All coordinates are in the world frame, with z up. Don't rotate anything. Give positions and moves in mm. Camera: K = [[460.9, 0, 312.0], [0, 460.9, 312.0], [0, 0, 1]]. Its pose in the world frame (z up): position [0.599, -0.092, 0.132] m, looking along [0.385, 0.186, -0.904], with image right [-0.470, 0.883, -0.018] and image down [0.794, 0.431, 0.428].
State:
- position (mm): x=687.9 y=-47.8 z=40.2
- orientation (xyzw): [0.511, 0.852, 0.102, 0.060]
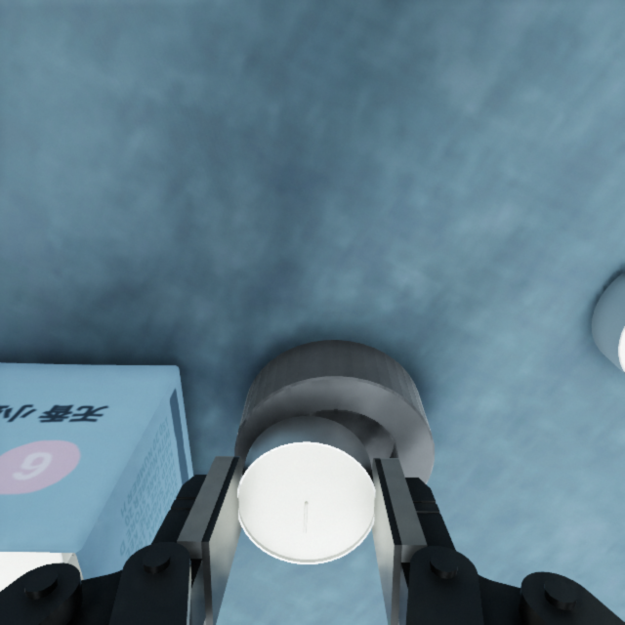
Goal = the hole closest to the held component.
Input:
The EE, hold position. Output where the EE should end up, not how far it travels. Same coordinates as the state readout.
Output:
x=687.9 y=-47.8 z=40.2

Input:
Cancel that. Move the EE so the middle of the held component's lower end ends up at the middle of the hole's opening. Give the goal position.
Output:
x=684.4 y=-40.6 z=35.1
